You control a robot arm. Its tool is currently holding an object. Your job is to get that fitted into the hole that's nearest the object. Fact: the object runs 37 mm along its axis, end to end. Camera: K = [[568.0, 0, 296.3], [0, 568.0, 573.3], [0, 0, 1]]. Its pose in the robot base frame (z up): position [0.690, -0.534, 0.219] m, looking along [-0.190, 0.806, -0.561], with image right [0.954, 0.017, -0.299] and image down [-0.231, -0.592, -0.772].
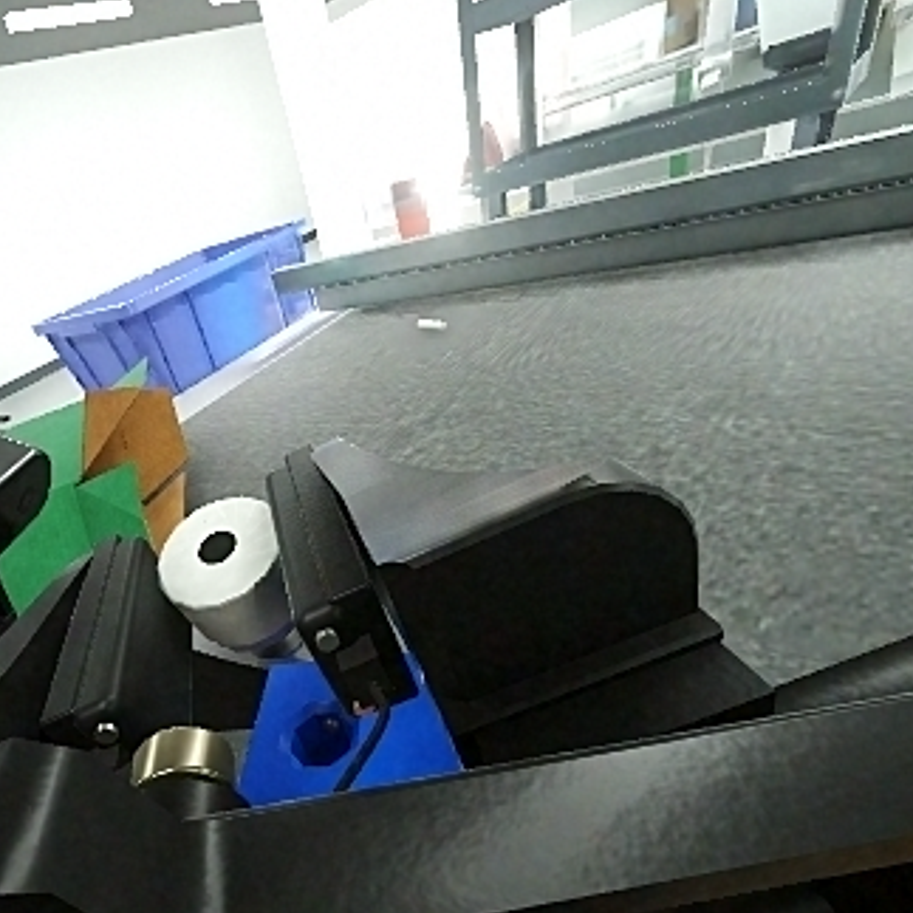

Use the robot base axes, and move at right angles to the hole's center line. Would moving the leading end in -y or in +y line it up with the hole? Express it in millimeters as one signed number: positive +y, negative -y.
-2.5
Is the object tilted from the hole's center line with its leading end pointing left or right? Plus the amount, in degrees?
right, 7°
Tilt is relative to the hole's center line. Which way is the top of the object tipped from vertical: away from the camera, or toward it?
toward
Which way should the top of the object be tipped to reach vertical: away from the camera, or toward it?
away
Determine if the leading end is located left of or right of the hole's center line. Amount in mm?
right, 1.5 mm
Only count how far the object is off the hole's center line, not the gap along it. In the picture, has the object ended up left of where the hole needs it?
No
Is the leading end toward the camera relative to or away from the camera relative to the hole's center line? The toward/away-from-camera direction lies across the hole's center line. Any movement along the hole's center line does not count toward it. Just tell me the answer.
away
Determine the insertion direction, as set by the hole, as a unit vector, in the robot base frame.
[0.00, 0.00, -1.00]
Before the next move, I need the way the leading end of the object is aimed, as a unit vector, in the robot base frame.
[0.03, 0.30, -0.95]
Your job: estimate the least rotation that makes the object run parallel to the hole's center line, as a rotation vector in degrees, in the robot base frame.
[-17, 2, 0]
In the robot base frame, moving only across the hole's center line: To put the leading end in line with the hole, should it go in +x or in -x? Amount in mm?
-x, 0.7 mm
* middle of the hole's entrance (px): (318,733)
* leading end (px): (283,639)
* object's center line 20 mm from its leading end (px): (251,594)
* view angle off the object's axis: 35°
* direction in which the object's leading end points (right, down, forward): [0.32, 0.56, 0.77]
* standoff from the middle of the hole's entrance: 33.1 mm
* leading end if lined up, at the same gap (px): (279,647)
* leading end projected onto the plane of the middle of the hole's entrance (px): (321,725)
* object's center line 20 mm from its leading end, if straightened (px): (254,574)
